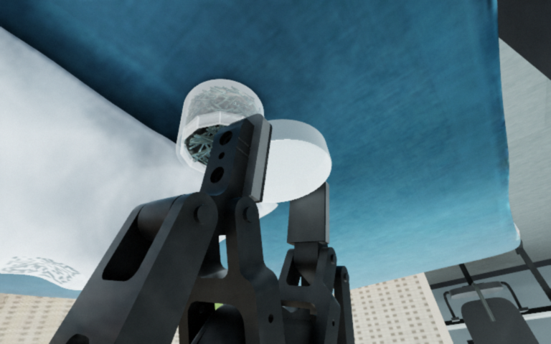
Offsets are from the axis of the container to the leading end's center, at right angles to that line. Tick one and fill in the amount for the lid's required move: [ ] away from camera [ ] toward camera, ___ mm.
Away from camera, 10 mm
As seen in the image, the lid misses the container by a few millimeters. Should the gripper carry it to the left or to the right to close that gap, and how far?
To the left, 29 mm
